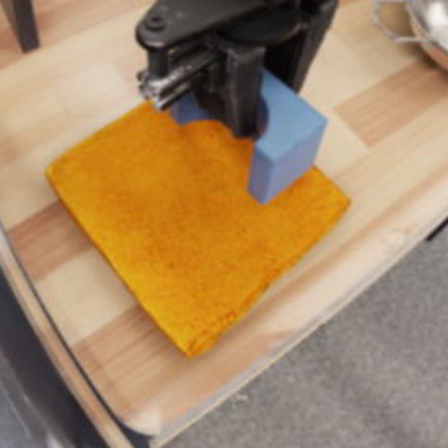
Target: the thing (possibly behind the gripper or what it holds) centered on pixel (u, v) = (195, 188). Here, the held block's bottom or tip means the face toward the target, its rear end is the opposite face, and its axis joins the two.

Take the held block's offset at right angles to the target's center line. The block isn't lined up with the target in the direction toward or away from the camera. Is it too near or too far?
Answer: Too far
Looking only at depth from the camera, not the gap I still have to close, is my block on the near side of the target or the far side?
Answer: It's on the far side.
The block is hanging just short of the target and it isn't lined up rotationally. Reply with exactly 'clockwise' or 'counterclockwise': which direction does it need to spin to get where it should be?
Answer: counterclockwise
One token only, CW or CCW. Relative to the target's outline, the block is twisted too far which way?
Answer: CW
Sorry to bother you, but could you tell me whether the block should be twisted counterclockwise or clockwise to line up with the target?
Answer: Counterclockwise
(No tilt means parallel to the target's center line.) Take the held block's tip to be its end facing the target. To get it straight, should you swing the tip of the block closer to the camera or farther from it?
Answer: farther
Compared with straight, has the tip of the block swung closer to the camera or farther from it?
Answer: closer
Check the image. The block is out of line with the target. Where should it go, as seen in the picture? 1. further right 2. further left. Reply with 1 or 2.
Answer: 2
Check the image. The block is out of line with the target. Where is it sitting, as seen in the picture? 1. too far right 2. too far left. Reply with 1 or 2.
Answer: 1
